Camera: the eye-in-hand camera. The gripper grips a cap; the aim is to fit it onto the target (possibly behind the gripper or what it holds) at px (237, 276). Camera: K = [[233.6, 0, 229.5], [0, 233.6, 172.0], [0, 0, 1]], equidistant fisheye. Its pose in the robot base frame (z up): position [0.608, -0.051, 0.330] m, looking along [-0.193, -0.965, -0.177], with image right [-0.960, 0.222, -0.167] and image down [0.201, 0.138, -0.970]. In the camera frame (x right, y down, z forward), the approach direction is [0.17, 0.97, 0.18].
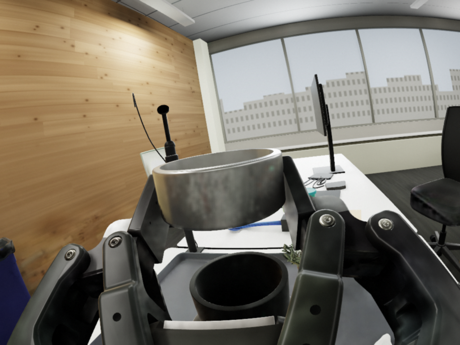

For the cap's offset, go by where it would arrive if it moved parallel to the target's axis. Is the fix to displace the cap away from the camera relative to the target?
No

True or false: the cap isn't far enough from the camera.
False

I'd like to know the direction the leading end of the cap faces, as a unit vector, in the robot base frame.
[0.03, -0.01, -1.00]

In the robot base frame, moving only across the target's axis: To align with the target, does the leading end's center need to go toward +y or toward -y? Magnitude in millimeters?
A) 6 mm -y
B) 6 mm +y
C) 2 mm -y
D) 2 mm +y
B

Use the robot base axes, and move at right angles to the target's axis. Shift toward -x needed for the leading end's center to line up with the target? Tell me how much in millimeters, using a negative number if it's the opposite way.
-1

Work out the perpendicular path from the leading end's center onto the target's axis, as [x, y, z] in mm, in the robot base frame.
[0.6, 6.0, 0.0]

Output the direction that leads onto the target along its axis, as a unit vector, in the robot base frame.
[0.00, 0.00, -1.00]

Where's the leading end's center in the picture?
[223, 205]

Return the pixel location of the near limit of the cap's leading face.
[228, 230]

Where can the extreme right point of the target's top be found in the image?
[286, 265]

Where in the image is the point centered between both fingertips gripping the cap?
[222, 177]

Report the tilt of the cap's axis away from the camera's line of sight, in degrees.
72

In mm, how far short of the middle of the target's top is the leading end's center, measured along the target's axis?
35 mm

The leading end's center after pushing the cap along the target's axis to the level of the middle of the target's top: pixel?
[236, 269]
